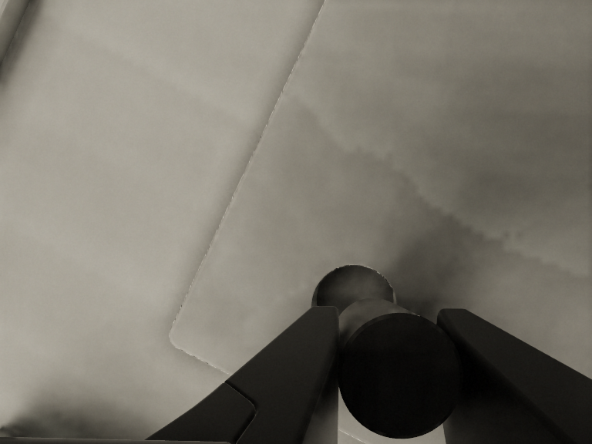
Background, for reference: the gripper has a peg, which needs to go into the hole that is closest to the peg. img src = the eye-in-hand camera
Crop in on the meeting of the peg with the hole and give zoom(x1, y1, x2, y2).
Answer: zoom(270, 210, 500, 440)
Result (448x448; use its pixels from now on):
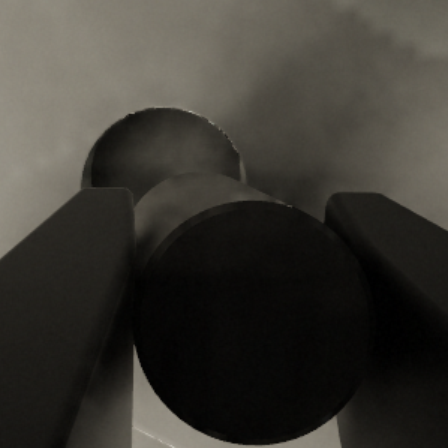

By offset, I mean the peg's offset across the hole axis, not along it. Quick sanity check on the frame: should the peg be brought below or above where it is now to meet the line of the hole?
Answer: Above

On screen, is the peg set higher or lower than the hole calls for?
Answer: lower

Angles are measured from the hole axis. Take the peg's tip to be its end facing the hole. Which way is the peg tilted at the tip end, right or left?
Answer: Left

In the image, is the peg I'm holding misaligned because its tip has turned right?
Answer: No

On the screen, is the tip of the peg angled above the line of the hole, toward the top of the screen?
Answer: No

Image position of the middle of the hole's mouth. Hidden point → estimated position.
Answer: (163, 189)

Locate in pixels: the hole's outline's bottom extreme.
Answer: (163, 272)

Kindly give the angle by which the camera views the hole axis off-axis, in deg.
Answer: 7

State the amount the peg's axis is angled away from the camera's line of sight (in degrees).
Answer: 7

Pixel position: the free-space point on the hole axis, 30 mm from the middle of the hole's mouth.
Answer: (158, 233)

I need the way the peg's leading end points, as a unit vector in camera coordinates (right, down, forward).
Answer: [0.04, 0.07, 1.00]

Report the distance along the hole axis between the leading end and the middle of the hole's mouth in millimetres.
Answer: Can't tell exactly when looking along the axis: roughly 0 to 12 mm. A side view would settle it.

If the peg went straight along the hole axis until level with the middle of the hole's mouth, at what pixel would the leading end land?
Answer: (200, 248)

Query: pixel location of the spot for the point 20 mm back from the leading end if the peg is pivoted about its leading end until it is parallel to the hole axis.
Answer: (203, 287)

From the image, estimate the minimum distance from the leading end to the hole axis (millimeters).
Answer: 7.1
